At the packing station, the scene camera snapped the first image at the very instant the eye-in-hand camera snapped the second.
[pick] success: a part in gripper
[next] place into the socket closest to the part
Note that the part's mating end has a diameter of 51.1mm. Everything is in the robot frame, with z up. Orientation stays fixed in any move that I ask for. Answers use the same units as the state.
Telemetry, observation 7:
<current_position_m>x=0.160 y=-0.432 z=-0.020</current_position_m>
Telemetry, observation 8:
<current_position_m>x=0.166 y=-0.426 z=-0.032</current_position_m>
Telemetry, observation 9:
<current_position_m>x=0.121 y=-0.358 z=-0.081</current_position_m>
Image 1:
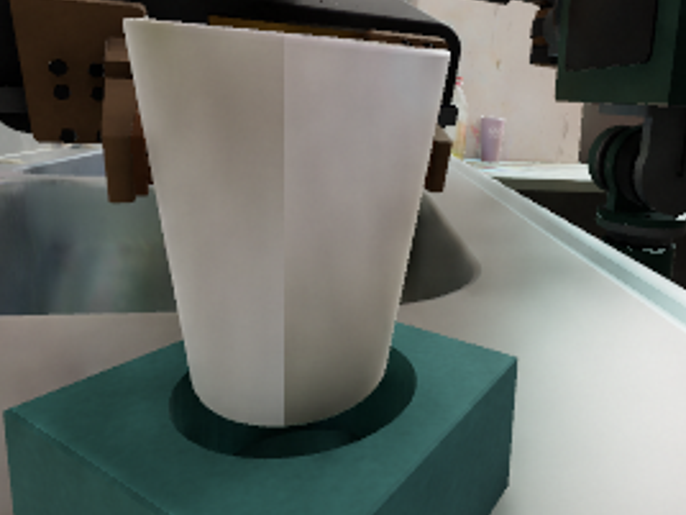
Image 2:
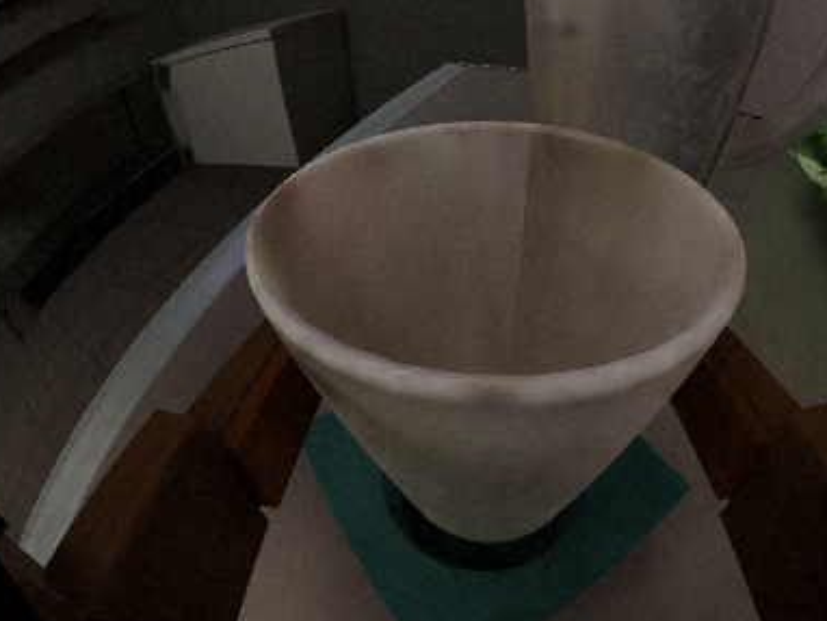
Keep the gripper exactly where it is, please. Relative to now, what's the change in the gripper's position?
x=0.000 y=0.000 z=0.000
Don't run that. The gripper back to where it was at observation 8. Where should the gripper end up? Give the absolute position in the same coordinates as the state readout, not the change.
x=0.166 y=-0.426 z=-0.032
